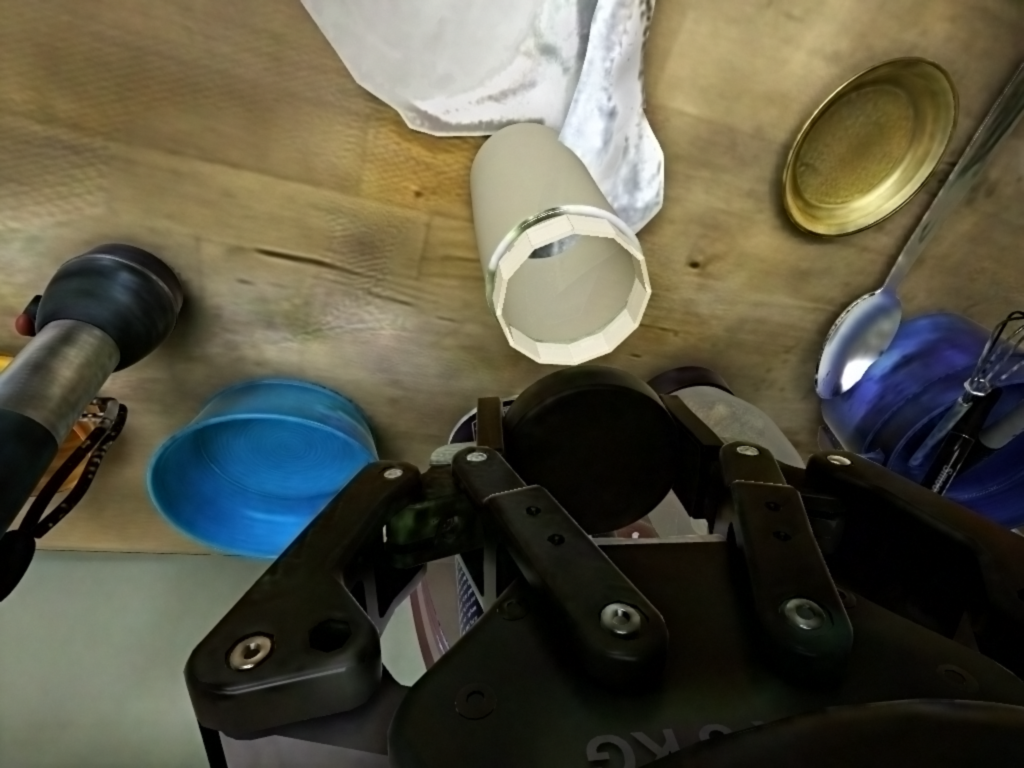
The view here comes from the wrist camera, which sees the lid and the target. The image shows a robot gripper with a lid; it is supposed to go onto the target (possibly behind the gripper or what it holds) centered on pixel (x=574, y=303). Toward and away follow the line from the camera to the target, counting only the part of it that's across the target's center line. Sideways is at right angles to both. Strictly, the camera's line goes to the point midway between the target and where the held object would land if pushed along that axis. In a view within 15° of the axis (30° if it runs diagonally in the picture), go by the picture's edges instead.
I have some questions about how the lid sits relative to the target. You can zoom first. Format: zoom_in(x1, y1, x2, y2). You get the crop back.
zoom_in(400, 100, 890, 590)
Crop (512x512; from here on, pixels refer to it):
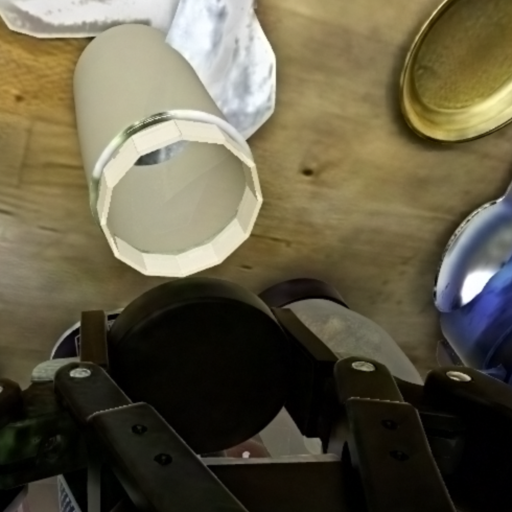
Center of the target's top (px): x=182, y=212
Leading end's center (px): x=191, y=356
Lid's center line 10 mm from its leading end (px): x=198, y=376
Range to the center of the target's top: 15.4 cm
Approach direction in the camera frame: [-0.14, -0.63, 0.76]
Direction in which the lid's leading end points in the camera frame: [-0.07, -0.44, 0.90]
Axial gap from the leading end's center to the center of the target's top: 20.6 mm
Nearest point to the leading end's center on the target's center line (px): x=201, y=256
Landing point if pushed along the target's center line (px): x=175, y=309
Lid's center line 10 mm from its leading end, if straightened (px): x=200, y=383
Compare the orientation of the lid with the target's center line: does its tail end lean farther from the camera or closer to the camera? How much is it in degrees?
Closer, 14 degrees
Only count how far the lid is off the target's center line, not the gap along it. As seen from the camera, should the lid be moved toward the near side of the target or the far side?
near
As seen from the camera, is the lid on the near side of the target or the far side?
far
